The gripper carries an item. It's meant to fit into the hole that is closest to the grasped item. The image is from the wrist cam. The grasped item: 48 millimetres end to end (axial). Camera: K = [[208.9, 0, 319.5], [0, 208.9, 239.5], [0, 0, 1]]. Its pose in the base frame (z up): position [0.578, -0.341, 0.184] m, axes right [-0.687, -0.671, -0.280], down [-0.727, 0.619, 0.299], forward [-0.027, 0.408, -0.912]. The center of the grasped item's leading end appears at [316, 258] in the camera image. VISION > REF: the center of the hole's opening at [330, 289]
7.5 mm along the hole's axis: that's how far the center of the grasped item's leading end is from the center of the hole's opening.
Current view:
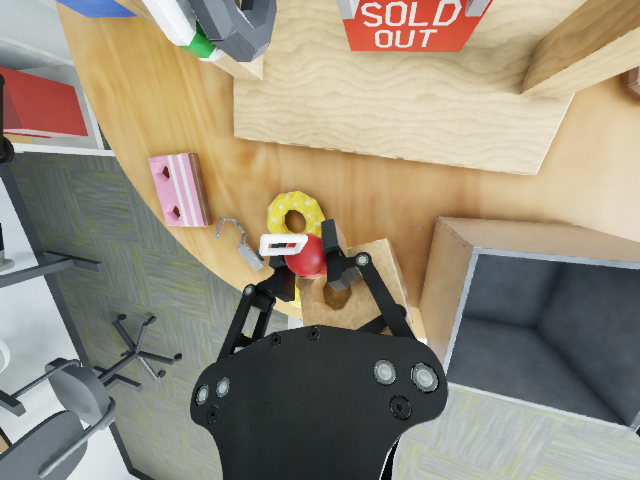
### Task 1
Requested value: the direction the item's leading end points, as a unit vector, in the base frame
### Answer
[-0.45, 0.25, -0.86]
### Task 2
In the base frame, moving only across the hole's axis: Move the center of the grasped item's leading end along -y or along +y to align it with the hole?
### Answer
+y
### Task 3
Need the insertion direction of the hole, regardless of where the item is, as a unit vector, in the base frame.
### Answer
[-0.49, 0.31, -0.82]
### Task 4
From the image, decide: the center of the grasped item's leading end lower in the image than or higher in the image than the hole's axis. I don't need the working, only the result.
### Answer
Higher
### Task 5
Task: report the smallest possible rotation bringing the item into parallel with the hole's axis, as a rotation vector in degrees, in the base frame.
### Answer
[3, 3, -1]
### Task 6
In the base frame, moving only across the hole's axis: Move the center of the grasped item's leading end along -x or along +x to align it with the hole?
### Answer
-x
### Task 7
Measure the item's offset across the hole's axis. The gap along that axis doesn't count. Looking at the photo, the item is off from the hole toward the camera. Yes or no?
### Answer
No
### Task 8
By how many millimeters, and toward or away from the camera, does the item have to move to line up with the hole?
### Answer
13 mm toward the camera.
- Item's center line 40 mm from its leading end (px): [275, 243]
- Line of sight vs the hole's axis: 19°
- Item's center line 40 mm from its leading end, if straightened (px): [278, 235]
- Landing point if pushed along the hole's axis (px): [320, 261]
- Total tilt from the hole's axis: 4°
